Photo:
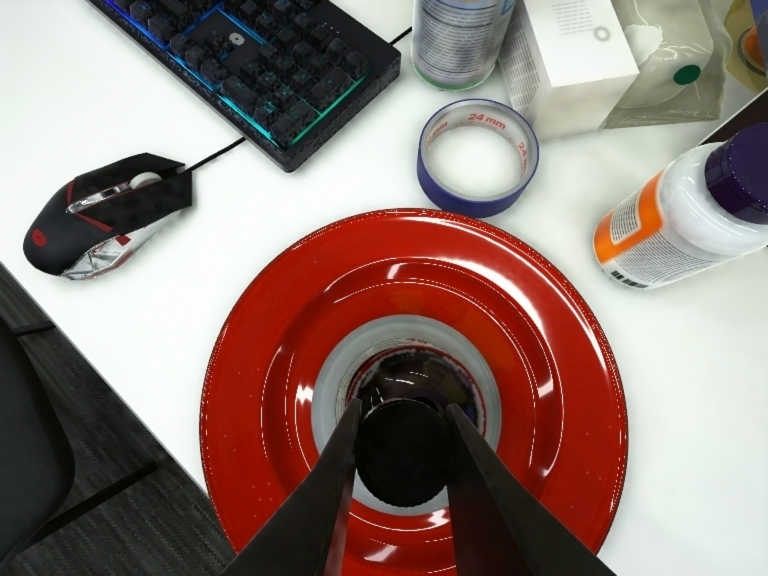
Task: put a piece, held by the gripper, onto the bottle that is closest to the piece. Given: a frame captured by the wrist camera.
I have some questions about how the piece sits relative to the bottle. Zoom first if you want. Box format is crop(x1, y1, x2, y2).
crop(290, 300, 510, 520)
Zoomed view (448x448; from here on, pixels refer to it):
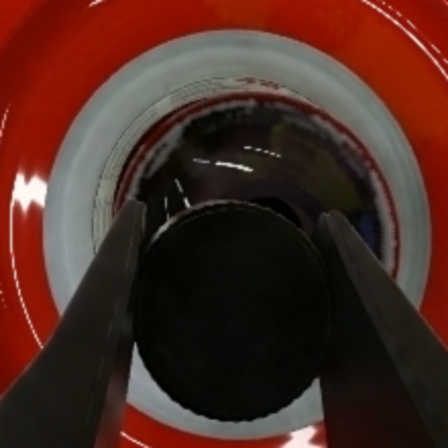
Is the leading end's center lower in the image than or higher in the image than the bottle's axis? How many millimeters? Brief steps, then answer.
Leading end at (224, 290), bottle at (269, 251)
Gap along the axis ≈ 3.9 mm
Pushed straight on, it lands at (223, 287)
Its miss has a component of 36.5 px toward the bottom of the picture
Scale that way ≈ 6.76 px/mm
Offset = 36.5 / 6.76 = 5.4 mm
Final answer: lower, 5.4 mm
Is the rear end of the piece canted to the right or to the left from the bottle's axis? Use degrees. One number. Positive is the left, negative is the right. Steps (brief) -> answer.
Leading end at (224, 290)
20 mm back along its center line: (235, 307)
If it were straight, that would be at (228, 312)
The difference has a component of 7.3 px to the right
At about 7.89 px/mm, that's 7.3 / 7.89 = 0.9 mm
Its rear end leans asin(0.9 / 20) = 3° that way, so its leading end points to the left
Final answer: -3
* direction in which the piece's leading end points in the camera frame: [-0.03, 0.29, 0.96]
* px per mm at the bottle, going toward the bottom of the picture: 6.7
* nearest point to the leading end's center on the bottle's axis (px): (271, 253)
